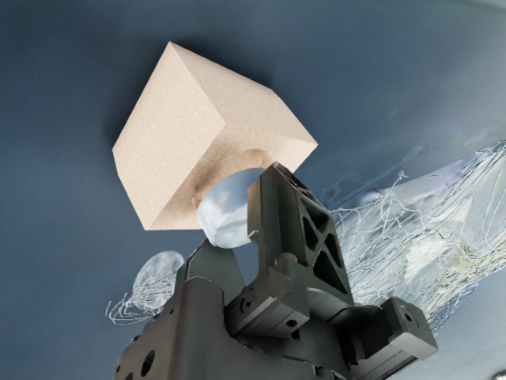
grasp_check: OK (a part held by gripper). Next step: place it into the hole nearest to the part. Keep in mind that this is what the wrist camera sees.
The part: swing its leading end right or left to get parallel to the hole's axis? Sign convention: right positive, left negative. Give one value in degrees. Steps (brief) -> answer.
Leading end at (236, 197)
10 mm back along its center line: (248, 216)
If it were straight, that would be at (248, 215)
The difference has a component of 0.4 px left
At about 2.48 px/mm, that's 0.4 / 2.48 = 0.2 mm
Its back end leans asin(0.2 / 10) = 1° that way, so its leading end points right
Answer: -1
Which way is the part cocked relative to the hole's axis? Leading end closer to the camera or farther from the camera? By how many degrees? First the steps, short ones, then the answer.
If it were straight, the part would be seen about 62° from end-on
It's seen about 61° from end-on
Its back end leans 62 - 61 = 1° closer to the camera, so its leading end points farther from the camera
Answer: 1 deg farther
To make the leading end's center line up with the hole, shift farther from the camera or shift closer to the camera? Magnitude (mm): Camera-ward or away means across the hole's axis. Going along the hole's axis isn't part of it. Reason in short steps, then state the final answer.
Leading end at (236, 197), hole at (233, 182)
Gap along the axis ≈ 10.4 mm
Pushed straight in, it lands at (225, 179)
Its miss has a component of 7.3 px closer to the camera
Scale that way ≈ 1.18 px/mm
Offset = 7.3 / 1.18 = 6.2 mm
Answer: 6.2 mm farther
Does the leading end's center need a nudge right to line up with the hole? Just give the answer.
Yes
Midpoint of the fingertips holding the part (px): (244, 201)
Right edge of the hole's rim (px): (272, 157)
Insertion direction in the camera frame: [-0.49, -0.73, 0.47]
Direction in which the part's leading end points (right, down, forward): [-0.48, -0.74, 0.48]
